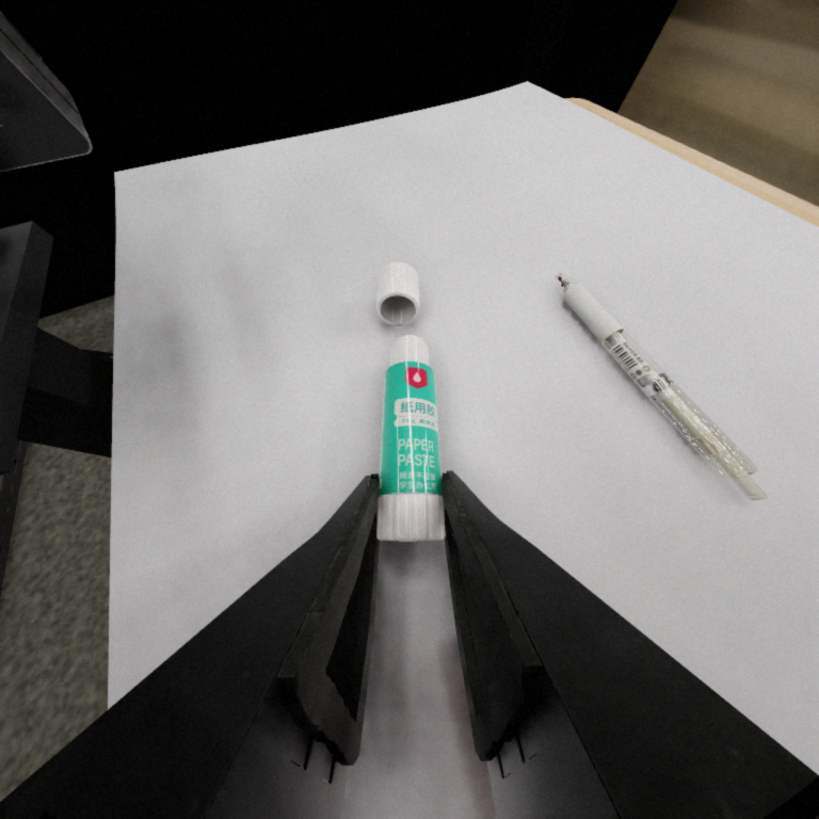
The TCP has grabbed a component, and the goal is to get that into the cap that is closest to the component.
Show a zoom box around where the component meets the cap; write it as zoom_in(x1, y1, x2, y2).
zoom_in(310, 210, 590, 490)
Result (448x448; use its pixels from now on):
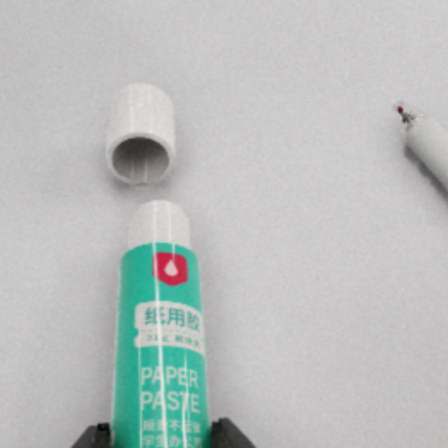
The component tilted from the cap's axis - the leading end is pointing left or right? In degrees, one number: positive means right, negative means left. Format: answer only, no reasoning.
0
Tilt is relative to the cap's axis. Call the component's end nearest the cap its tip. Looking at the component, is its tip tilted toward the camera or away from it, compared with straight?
away
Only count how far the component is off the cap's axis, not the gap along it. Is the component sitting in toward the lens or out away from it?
in
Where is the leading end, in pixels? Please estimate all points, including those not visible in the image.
(159, 219)
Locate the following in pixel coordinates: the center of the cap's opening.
(140, 161)
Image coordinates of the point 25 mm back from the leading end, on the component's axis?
(159, 283)
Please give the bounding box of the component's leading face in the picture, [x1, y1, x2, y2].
[132, 199, 185, 236]
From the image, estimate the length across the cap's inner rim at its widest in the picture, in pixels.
57
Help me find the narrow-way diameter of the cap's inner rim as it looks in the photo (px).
45
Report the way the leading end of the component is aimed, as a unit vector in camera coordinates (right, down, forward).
[-0.01, -0.89, 0.45]
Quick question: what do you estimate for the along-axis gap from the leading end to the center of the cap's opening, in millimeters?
28.0
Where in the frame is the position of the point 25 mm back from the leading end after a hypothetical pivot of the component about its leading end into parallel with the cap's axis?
(159, 285)
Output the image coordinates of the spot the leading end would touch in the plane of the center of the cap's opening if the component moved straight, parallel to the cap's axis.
(158, 156)
